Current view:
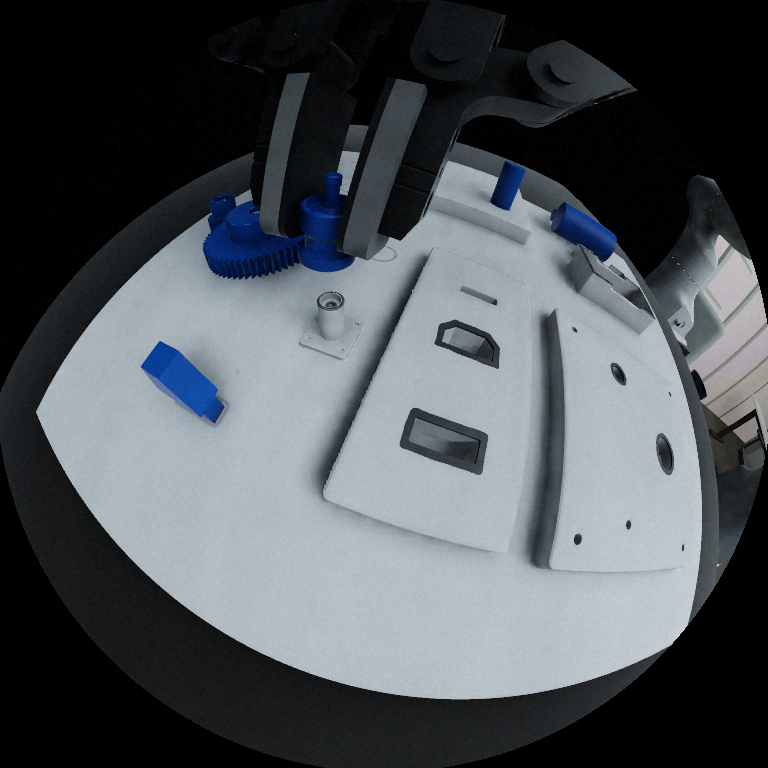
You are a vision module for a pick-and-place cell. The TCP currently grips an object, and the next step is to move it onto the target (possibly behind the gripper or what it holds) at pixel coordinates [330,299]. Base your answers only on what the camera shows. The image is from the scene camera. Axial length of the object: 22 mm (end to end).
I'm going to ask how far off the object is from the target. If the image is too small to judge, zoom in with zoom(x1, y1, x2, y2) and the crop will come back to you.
zoom(200, 90, 440, 330)
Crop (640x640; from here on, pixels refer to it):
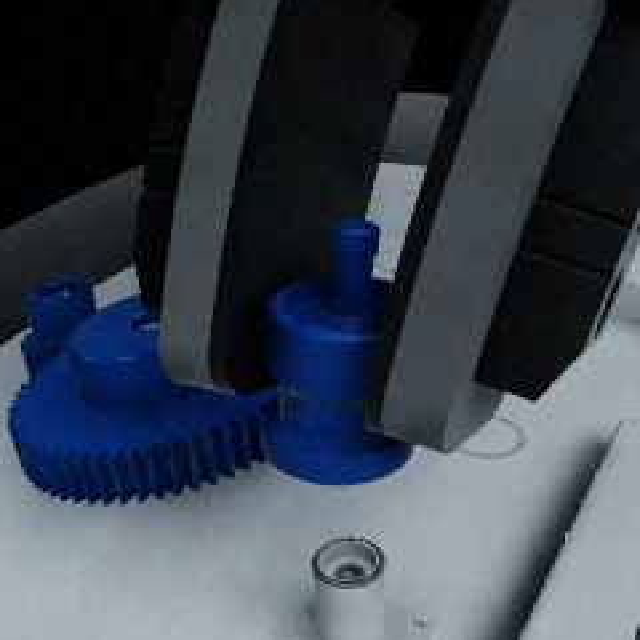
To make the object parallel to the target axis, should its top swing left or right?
left
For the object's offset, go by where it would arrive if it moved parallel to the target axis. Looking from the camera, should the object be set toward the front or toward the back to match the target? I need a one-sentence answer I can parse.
It should be set toward the back.
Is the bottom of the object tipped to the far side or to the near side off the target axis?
far side
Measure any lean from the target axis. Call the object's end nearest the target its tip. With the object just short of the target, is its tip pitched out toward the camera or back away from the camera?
Back away from the camera
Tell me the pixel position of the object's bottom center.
(338, 442)
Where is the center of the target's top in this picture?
(348, 559)
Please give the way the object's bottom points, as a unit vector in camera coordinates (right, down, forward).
[-0.19, 0.46, 0.87]
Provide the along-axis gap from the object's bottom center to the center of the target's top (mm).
17.0
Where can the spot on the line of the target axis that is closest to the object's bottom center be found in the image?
(345, 433)
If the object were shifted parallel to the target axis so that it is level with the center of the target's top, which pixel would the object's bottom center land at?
(342, 568)
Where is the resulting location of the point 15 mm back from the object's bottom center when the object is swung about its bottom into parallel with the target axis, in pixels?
(336, 299)
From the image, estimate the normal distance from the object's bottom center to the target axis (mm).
1.6
